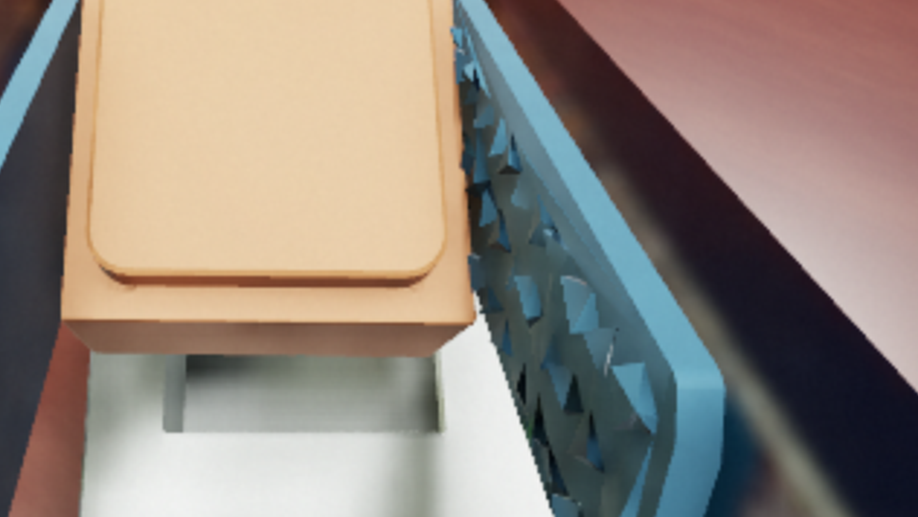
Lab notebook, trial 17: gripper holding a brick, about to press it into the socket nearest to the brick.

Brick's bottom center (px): (260, 190)
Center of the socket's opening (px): (299, 294)
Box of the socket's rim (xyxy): [162, 164, 446, 433]
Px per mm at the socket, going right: 7.7
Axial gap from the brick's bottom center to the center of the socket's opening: 36.9 mm
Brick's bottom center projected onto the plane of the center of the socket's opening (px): (293, 292)
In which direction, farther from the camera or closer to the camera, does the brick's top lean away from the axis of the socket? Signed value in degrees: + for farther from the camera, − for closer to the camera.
-7
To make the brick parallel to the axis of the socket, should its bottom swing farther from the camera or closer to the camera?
Closer
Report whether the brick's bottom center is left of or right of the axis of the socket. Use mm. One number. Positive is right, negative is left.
-0.7
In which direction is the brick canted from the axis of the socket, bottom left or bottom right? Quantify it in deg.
Left, 6°
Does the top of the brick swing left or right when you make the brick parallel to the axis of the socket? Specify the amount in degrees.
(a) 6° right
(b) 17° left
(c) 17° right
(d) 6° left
d
